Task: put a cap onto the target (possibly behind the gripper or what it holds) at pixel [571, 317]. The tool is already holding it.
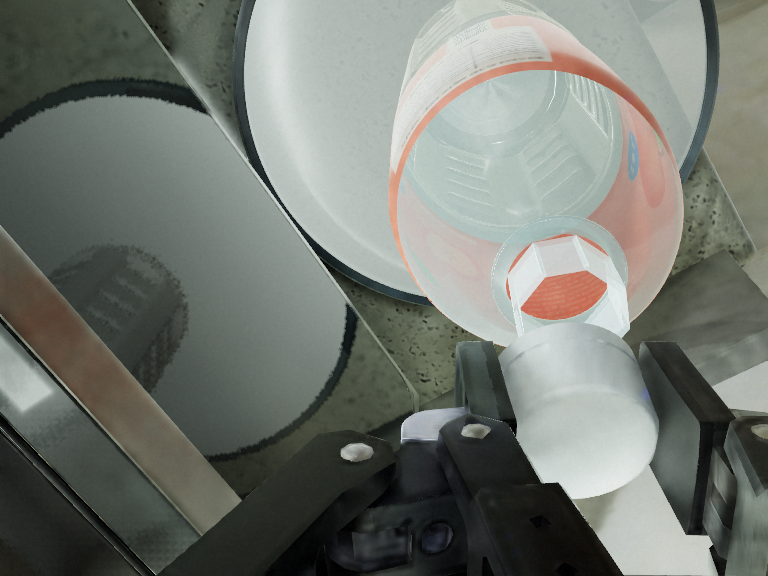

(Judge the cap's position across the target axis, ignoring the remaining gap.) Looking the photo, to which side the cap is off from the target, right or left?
Left

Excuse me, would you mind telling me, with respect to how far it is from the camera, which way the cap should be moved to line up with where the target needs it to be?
Nearer the camera

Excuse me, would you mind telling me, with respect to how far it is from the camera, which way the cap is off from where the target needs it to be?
Too far from the camera

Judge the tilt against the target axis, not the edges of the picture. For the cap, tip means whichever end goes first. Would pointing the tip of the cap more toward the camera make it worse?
Yes

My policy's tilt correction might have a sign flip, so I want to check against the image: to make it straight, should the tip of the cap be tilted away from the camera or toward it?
The tip should be tilted away from the camera.

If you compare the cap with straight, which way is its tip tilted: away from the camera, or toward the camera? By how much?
Toward the camera, 10 degrees
